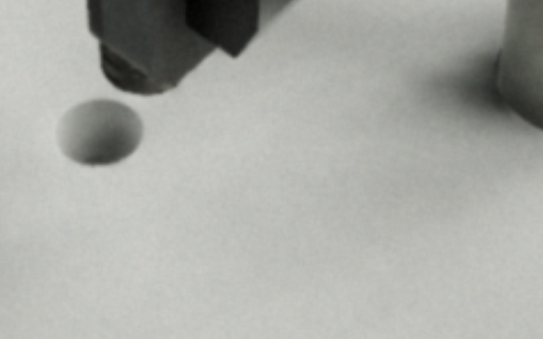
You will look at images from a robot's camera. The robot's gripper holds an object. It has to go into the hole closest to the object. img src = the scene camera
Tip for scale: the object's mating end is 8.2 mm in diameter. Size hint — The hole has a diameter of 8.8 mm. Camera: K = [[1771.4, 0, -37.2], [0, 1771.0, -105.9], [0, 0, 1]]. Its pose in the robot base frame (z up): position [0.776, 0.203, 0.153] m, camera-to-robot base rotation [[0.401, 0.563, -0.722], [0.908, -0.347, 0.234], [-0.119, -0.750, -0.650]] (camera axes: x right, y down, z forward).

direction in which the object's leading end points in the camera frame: [0.11, 0.68, 0.72]
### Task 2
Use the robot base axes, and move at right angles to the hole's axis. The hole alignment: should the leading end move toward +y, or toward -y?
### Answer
-y
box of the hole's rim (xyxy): [55, 99, 141, 164]
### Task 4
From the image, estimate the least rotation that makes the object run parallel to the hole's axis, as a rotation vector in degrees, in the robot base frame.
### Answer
[-2, -5, 0]
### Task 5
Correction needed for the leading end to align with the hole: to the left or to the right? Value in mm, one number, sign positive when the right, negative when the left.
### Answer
-5.2
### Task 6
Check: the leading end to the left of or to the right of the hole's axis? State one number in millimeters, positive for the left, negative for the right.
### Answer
-5.2
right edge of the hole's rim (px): (141, 127)
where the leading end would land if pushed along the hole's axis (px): (155, 195)
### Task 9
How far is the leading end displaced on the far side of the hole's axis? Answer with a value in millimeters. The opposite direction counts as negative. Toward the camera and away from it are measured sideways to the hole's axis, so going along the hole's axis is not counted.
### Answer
-9.0
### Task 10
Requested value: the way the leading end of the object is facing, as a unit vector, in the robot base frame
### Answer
[-0.09, 0.03, -1.00]
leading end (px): (145, 63)
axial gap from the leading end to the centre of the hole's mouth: 19.0 mm
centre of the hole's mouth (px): (98, 131)
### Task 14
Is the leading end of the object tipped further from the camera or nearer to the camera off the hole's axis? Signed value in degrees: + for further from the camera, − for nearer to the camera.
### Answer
6
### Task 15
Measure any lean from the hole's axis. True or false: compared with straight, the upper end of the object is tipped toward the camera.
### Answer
True
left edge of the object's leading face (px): (100, 67)
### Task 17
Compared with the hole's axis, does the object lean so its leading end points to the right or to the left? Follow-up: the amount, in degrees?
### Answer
0°
